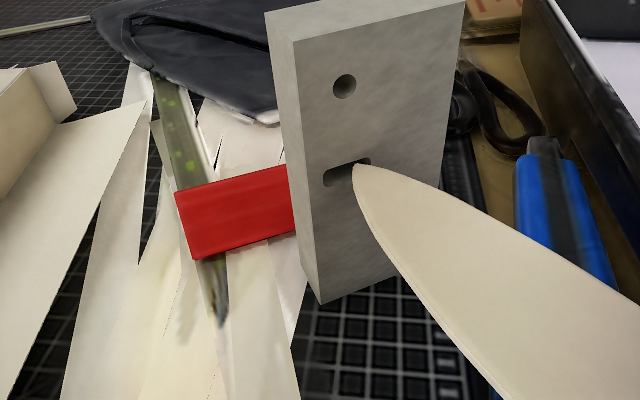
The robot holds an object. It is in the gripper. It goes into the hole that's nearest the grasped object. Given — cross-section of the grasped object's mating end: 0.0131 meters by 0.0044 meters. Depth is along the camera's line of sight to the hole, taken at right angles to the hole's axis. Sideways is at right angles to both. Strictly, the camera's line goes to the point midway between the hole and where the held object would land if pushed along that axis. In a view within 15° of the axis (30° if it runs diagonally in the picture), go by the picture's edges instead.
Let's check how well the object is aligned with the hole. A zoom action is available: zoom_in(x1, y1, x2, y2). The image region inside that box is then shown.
zoom_in(290, 140, 490, 340)
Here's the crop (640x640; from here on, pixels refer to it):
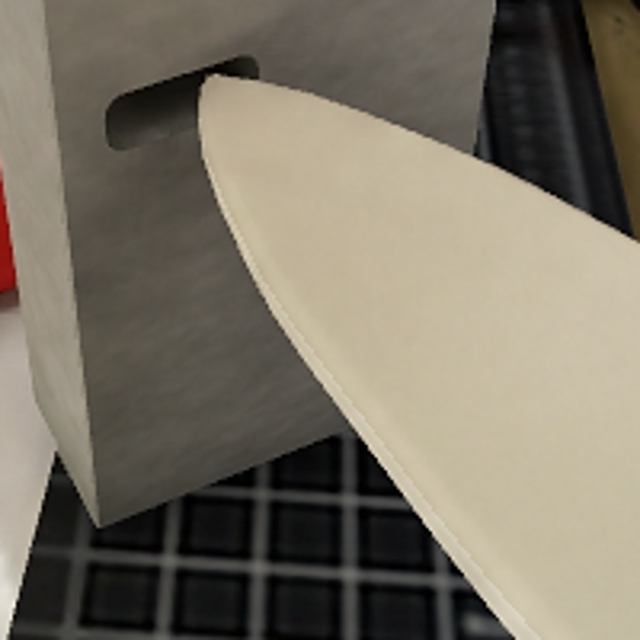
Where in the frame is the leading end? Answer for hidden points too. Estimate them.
(210, 91)
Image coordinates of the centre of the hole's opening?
(183, 103)
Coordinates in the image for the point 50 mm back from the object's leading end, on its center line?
(563, 391)
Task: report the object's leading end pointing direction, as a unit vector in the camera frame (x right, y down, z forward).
[-0.36, -0.42, 0.84]
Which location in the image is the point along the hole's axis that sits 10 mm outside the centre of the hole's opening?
(234, 169)
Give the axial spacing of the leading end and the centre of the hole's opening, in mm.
1.6 mm
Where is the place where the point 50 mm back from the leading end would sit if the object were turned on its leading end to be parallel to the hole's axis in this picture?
(556, 518)
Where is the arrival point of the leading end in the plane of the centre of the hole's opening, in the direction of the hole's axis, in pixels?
(202, 81)
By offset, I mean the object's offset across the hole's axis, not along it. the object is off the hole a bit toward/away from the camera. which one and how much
toward, 0.7 mm
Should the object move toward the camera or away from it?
away
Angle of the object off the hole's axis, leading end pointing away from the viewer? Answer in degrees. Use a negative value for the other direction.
12
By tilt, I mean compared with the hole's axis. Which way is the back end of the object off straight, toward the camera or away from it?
Toward the camera, by 12°.
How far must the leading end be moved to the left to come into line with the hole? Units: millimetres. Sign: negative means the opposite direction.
2.5
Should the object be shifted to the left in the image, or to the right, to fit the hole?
It should be shifted to the left.
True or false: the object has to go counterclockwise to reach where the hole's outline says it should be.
False.
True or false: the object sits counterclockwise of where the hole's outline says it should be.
True.
